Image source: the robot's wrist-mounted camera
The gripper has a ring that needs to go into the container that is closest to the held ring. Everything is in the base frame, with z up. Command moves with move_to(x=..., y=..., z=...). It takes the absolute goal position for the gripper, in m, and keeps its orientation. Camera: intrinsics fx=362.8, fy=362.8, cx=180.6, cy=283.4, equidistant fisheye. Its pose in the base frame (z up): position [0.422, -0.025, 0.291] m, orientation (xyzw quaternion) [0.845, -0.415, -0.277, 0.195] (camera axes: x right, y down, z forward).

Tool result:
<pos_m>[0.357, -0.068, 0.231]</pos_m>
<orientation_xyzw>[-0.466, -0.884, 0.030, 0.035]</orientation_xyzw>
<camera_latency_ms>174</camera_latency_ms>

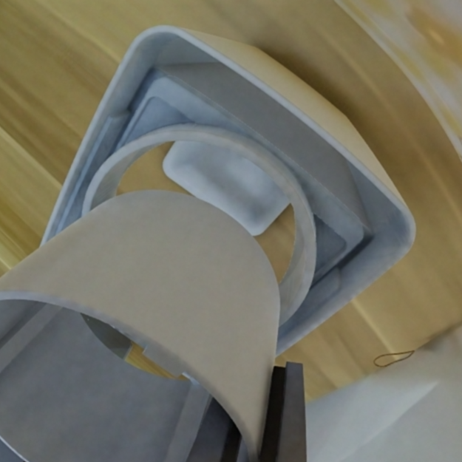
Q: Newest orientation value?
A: [-0.466, -0.884, 0.030, 0.035]

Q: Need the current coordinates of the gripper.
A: [0.357, -0.068, 0.231]

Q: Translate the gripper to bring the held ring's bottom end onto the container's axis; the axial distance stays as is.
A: move_to(x=0.379, y=-0.065, z=0.231)

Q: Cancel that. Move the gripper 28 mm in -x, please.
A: move_to(x=0.329, y=-0.068, z=0.231)
